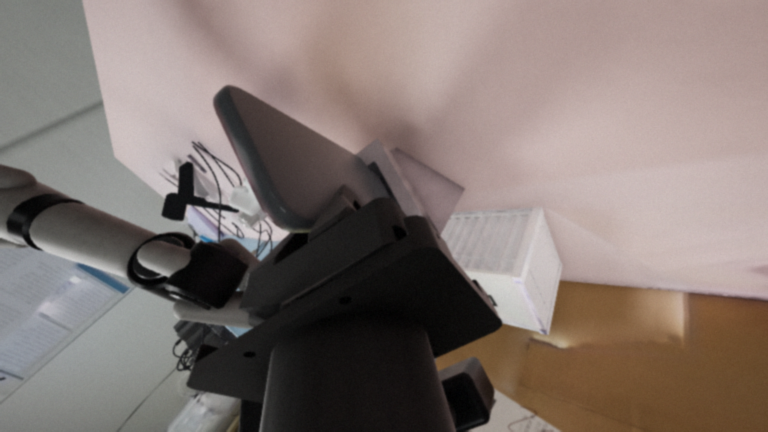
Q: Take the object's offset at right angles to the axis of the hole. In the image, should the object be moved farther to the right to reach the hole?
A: Yes

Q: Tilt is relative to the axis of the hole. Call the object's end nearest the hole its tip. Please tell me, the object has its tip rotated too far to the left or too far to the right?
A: Too far to the left.

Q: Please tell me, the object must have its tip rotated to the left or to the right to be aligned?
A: To the right.

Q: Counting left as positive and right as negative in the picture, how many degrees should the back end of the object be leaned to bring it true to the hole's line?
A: 4°

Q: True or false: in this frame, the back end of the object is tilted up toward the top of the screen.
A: False

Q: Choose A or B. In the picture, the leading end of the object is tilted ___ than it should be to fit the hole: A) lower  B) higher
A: B

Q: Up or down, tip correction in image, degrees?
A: Down 10°
